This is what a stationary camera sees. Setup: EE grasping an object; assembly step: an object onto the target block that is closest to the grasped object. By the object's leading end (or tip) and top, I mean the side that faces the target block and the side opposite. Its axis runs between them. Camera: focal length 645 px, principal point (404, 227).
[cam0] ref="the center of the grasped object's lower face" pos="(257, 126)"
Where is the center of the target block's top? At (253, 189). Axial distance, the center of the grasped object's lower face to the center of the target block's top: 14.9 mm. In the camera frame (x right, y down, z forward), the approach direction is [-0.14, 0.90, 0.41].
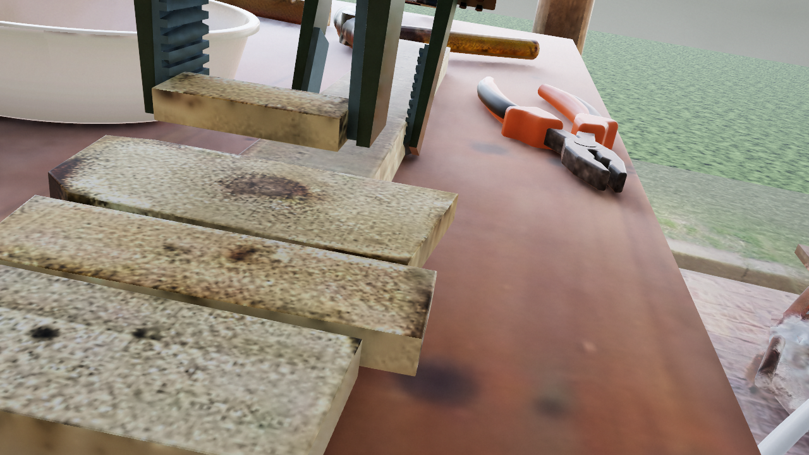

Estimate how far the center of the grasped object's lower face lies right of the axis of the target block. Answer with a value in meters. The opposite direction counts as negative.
0.0003
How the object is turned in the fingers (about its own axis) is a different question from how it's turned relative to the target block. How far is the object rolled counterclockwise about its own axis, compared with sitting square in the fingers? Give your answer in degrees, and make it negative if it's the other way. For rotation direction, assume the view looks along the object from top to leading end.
-1.3
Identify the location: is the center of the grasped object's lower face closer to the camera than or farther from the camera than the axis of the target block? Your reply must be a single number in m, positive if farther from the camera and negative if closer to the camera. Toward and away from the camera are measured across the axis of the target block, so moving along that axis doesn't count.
0.0084
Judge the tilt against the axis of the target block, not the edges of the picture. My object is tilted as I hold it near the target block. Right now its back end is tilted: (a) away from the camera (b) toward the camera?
b
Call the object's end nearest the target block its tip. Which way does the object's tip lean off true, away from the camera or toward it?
Away
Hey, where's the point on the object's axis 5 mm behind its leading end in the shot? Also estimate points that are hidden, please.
(257, 107)
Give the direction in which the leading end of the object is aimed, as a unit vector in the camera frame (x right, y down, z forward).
[-0.10, 0.87, 0.49]
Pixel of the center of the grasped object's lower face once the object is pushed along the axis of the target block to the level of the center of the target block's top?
(255, 178)
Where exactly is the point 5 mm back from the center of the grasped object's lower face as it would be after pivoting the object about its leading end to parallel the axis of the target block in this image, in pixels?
(258, 107)
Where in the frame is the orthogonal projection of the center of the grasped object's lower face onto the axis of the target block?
(256, 135)
